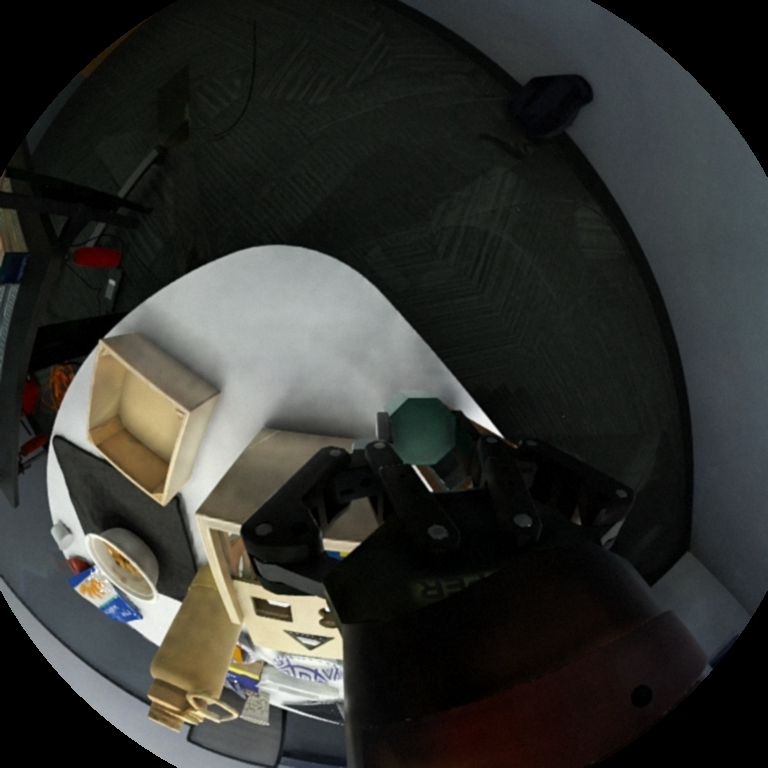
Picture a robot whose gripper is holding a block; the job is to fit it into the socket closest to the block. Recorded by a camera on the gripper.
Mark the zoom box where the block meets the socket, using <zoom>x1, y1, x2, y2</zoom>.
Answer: <zoom>360, 340, 560, 540</zoom>
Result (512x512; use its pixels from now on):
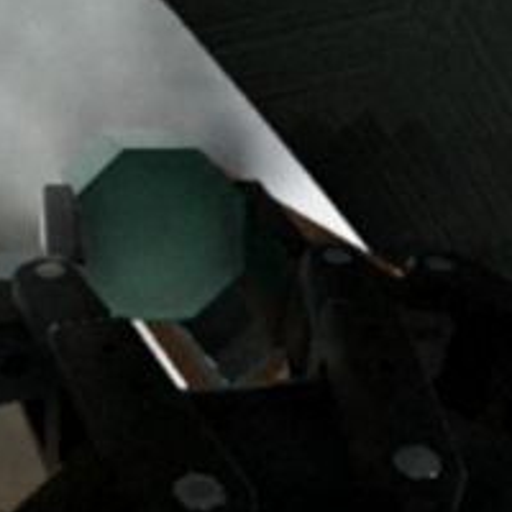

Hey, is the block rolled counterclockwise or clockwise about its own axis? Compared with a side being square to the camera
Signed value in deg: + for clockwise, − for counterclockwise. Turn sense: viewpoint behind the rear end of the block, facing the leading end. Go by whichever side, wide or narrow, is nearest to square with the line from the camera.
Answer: 1.7

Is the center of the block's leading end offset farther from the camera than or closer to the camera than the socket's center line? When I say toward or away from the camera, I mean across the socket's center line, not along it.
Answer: closer

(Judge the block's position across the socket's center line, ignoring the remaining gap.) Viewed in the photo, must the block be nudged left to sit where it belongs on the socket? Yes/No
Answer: No

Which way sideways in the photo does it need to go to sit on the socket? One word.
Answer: right

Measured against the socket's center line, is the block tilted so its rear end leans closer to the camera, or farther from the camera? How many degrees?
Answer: 6.7° farther

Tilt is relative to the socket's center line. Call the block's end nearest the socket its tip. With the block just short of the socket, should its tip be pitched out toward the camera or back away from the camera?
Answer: Back away from the camera

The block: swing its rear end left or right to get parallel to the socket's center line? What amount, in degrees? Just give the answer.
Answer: 5.7° right

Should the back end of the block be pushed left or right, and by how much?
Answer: Right, 5.7°
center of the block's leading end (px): [198, 268]
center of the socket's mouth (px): [256, 303]
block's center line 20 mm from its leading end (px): [142, 211]
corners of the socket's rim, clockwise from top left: [176, 320], [277, 233], [349, 281], [229, 386]
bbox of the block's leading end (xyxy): [155, 222, 251, 323]
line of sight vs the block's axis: 68.4°
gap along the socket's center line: 25.0 mm
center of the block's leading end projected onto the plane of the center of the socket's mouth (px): [251, 334]
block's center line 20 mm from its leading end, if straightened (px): [151, 208]
